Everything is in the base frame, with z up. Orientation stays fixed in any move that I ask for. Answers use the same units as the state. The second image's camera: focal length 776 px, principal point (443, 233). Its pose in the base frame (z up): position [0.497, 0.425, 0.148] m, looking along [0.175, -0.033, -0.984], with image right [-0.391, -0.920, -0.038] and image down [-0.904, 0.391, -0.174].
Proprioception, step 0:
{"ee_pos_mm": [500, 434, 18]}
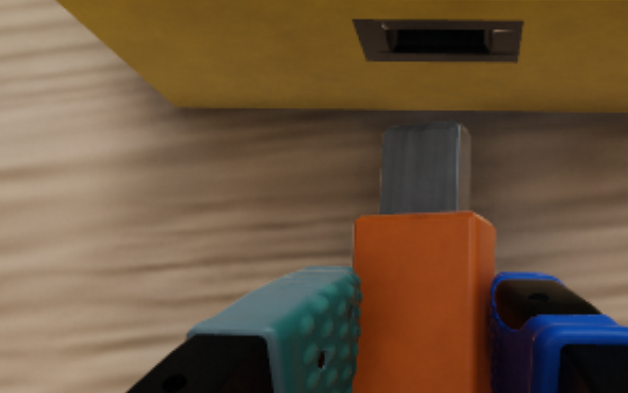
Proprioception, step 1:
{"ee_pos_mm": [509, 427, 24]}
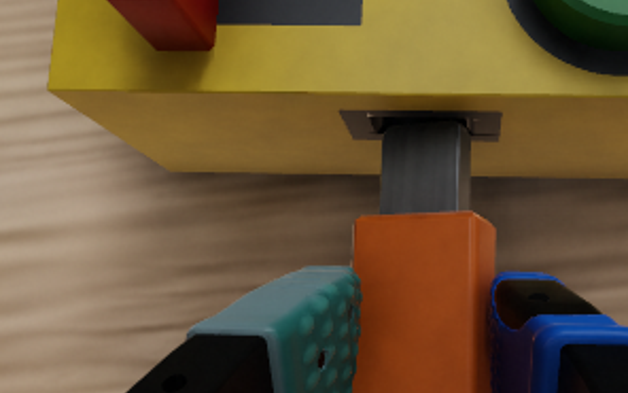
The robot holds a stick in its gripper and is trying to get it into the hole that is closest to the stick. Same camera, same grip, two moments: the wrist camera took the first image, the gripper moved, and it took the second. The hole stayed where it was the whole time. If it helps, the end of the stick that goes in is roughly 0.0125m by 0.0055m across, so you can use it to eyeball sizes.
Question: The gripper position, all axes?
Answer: [509, 427, 24]
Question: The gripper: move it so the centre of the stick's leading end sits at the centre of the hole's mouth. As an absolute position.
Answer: [510, 427, 22]
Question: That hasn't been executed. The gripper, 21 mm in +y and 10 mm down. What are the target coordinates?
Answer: [509, 448, 14]
